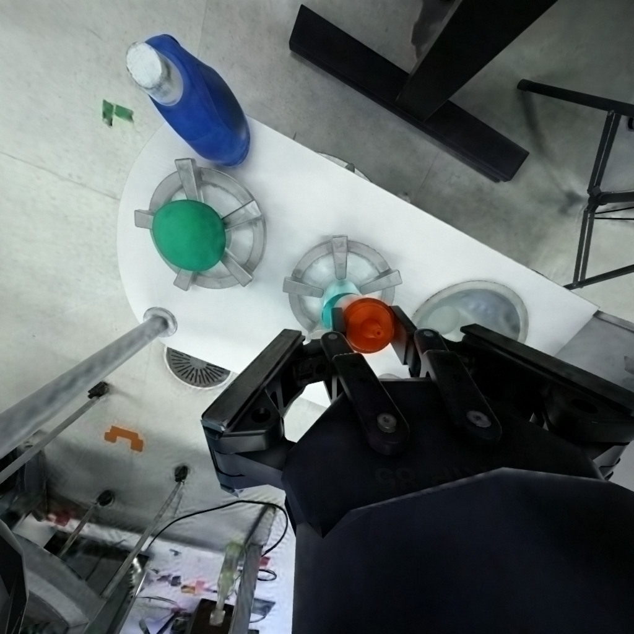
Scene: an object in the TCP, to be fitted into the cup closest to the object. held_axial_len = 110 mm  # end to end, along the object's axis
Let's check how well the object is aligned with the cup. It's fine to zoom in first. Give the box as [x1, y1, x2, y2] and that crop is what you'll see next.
[260, 240, 450, 430]
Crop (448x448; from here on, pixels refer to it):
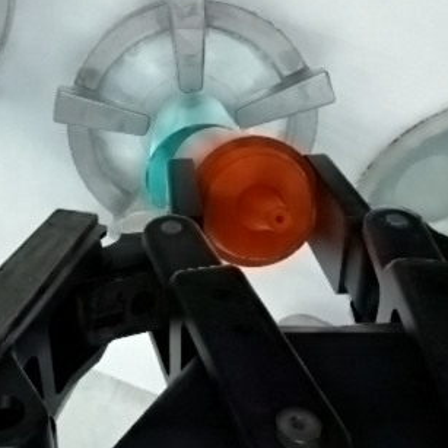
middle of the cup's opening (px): (203, 179)
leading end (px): (215, 170)
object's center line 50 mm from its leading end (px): (229, 195)
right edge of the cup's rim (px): (258, 166)
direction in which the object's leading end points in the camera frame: [0.04, -0.17, 0.98]
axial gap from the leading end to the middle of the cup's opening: 4.7 mm
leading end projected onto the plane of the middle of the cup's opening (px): (214, 166)
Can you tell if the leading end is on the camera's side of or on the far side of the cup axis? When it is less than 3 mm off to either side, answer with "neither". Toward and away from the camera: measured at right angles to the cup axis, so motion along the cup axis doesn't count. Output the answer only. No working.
camera's side
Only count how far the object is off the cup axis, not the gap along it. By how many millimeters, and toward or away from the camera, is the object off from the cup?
4.8 mm toward the camera.
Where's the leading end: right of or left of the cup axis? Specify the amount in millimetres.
right, 5.5 mm
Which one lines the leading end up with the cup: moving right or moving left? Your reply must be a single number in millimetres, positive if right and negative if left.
-5.5
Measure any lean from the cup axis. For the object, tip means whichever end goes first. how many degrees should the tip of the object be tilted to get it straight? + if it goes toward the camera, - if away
+13°
